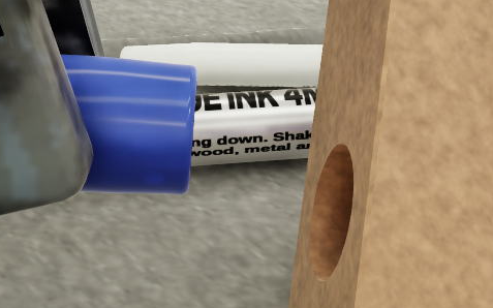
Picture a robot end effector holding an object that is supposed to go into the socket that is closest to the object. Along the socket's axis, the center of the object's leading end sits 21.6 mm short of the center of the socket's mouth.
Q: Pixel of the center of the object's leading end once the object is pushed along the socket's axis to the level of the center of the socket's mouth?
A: x=347, y=155
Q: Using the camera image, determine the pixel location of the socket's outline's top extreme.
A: x=341, y=143
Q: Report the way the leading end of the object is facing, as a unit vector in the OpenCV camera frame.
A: [0.98, 0.07, 0.18]
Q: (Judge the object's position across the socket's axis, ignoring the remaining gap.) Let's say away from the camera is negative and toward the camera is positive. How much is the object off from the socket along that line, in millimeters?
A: +3.8 mm
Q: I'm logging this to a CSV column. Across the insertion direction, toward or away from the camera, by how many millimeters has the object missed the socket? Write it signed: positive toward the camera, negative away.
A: 3.8
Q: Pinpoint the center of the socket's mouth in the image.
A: x=330, y=211
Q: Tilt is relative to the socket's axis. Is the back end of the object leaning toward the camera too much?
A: No
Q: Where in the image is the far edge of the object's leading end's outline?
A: x=193, y=130
